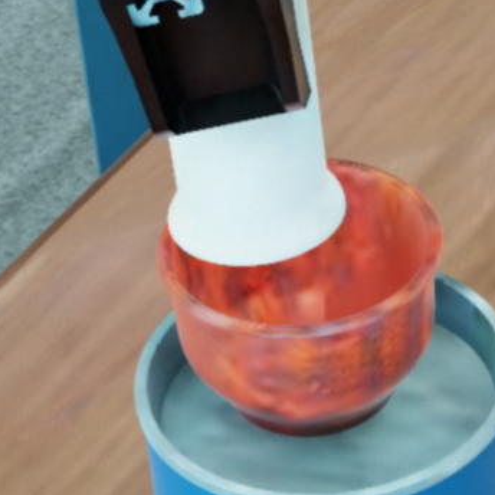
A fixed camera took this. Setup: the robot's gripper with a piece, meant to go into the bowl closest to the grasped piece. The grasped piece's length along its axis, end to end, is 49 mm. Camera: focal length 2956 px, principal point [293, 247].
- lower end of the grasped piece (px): [257, 215]
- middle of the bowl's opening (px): [298, 240]
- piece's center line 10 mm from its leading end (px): [249, 164]
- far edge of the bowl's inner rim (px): [290, 163]
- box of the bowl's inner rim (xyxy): [169, 162, 428, 323]
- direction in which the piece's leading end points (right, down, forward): [0.11, 0.82, 0.56]
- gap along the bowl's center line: 3.0 mm
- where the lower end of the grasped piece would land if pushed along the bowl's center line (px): [258, 229]
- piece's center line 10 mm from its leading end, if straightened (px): [252, 166]
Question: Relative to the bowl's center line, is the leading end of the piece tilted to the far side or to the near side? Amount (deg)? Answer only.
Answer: 3.7 deg to the near side
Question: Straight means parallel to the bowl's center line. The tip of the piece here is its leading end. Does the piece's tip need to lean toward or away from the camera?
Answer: It needs to lean away from the camera.
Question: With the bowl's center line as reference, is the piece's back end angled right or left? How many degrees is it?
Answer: 1.8 deg left
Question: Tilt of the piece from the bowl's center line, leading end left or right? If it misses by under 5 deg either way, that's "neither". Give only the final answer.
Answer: neither
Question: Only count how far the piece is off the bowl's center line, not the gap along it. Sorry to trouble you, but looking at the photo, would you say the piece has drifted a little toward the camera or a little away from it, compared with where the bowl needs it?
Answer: away
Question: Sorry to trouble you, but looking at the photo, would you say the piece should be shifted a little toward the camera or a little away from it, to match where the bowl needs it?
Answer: toward
